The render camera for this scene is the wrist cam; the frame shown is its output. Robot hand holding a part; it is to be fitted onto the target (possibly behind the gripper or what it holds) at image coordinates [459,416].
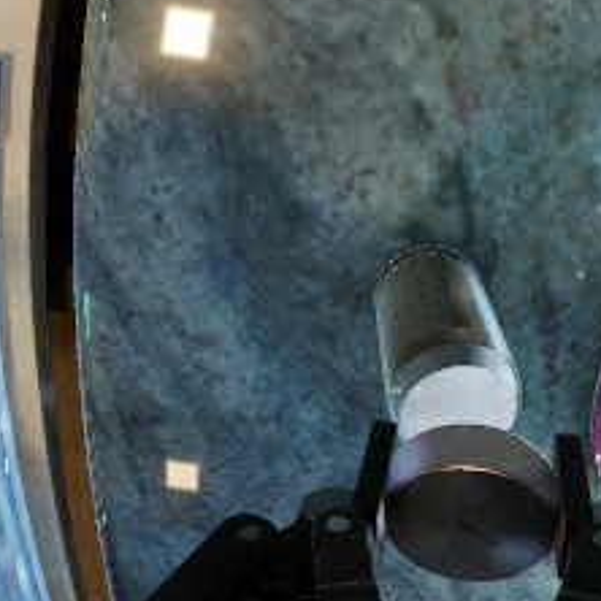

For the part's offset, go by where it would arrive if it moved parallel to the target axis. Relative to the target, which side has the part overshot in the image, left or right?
Left
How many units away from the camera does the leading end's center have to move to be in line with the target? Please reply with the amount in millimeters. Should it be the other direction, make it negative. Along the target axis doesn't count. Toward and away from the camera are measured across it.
6.5
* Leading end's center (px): x=472, y=488
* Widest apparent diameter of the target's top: 128 px
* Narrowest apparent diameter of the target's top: 98 px
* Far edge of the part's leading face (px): x=486, y=543
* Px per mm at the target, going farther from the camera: 2.5
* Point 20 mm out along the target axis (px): x=470, y=458
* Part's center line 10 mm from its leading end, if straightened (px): x=479, y=515
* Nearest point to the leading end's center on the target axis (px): x=483, y=502
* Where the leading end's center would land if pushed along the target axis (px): x=449, y=402
